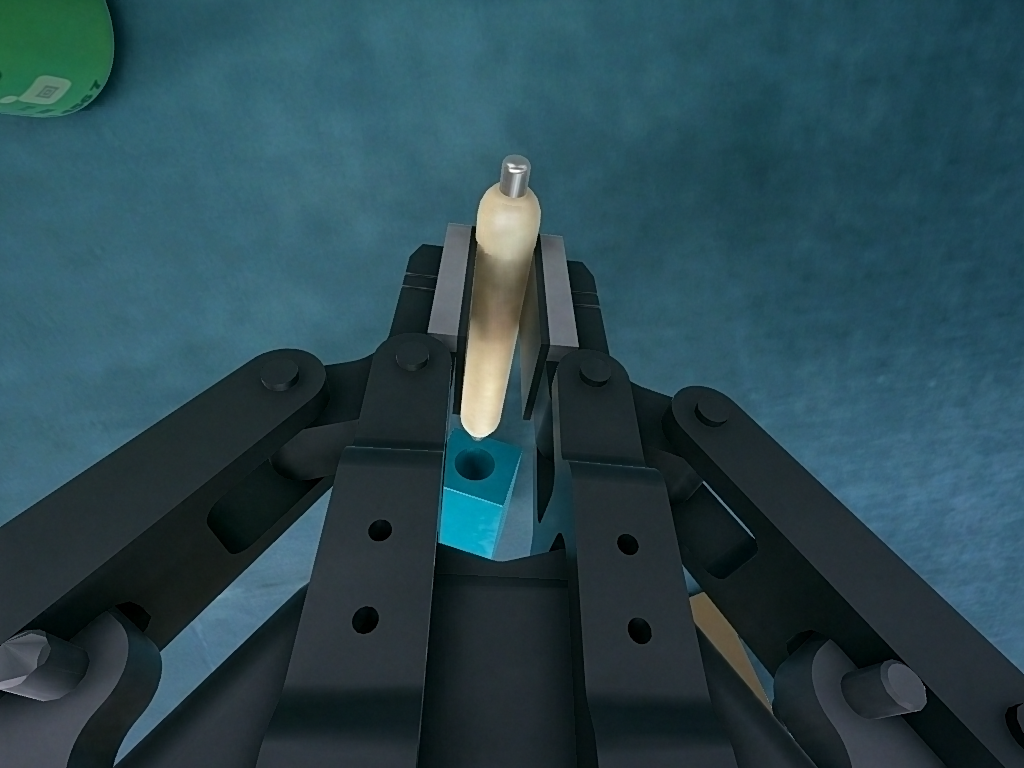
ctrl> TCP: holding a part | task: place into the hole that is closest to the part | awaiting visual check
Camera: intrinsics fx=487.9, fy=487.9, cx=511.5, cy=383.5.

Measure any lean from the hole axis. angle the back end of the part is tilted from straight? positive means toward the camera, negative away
+9°

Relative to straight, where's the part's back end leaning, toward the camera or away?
It's leaning toward the camera.

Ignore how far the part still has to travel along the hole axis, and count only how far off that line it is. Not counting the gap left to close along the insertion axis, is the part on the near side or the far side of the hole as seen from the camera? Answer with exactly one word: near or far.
far

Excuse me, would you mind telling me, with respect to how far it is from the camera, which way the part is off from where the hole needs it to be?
Too far from the camera
